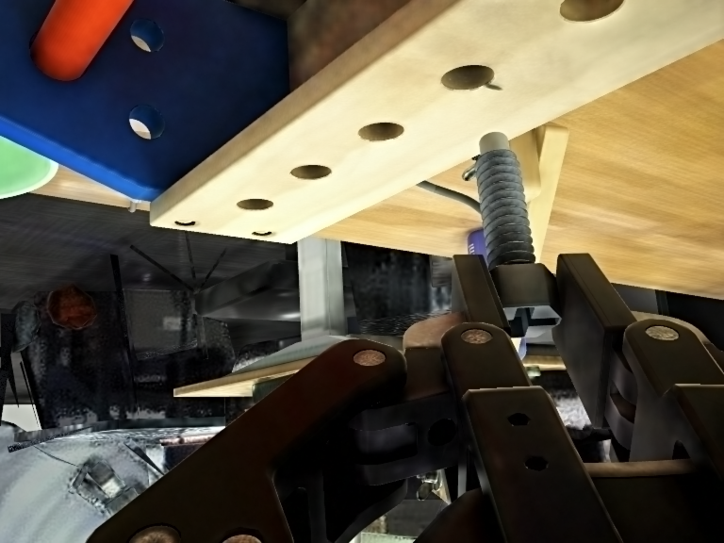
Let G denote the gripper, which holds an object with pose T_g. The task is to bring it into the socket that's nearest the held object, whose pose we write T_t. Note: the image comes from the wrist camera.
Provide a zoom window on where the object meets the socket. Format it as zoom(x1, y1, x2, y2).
zoom(260, 0, 680, 420)
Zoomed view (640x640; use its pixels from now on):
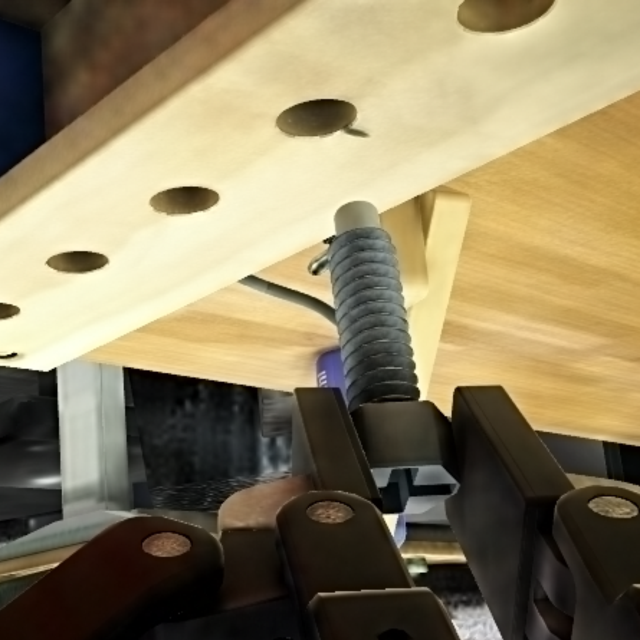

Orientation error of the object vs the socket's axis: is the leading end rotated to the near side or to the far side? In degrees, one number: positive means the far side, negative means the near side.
16

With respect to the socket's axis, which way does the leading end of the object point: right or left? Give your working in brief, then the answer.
Leading end at (355, 213)
50 mm back along its center line: (396, 483)
If it were straight, that would be at (387, 510)
The difference has a component of 10.3 px right
At about 6.76 px/mm, that's 10.3 / 6.76 = 1.5 mm
Its back end leans asin(1.5 / 50) = 2° that way, so its leading end points left
=> left

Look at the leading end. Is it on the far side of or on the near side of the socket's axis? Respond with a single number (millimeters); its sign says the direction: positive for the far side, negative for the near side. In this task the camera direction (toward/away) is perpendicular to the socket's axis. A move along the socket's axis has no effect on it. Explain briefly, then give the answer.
Leading end at (355, 213), socket at (316, 119)
Gap along the axis ≈ 22.1 mm
Pushed straight in, it lands at (342, 92)
Its miss has a component of 22.9 px to the near side
Scale that way ≈ 2.71 px/mm
Offset = 22.9 / 2.71 = 8.5 mm
=> -8.5
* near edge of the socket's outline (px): (314, 100)
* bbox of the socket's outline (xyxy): [276, 99, 357, 138]
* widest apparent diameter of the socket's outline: 82 px
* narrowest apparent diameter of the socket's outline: 37 px
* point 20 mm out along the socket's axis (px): (327, 223)
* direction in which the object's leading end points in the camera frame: [-0.03, -0.87, 0.49]
